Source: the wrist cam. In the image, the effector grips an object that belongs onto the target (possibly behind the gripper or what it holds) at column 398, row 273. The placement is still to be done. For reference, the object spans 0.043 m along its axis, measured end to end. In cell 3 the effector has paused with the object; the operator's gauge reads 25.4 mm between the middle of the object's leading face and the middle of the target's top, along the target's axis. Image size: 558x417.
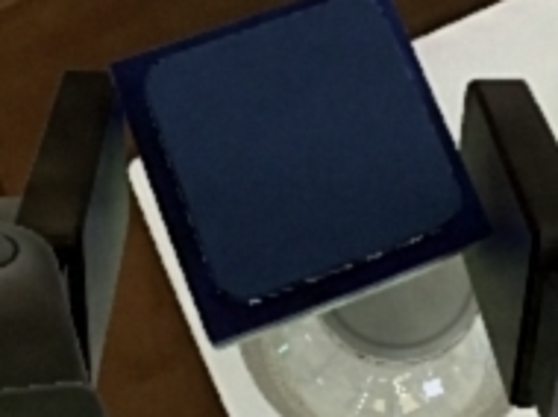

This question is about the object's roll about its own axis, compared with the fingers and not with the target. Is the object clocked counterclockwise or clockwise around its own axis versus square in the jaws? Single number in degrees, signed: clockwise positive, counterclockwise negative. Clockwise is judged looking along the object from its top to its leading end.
-21
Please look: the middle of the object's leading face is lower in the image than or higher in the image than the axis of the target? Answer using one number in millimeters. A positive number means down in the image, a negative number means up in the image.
-6
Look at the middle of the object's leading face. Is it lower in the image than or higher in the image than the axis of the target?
Higher
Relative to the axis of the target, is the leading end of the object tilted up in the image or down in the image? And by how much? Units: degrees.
2 degrees up
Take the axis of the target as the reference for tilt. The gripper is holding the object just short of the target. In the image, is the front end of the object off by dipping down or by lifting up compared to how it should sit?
up
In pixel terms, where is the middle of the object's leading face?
[283, 204]
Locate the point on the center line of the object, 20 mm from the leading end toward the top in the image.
[290, 180]
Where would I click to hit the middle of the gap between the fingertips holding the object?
[294, 142]
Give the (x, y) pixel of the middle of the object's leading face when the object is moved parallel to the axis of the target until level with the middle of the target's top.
[295, 233]
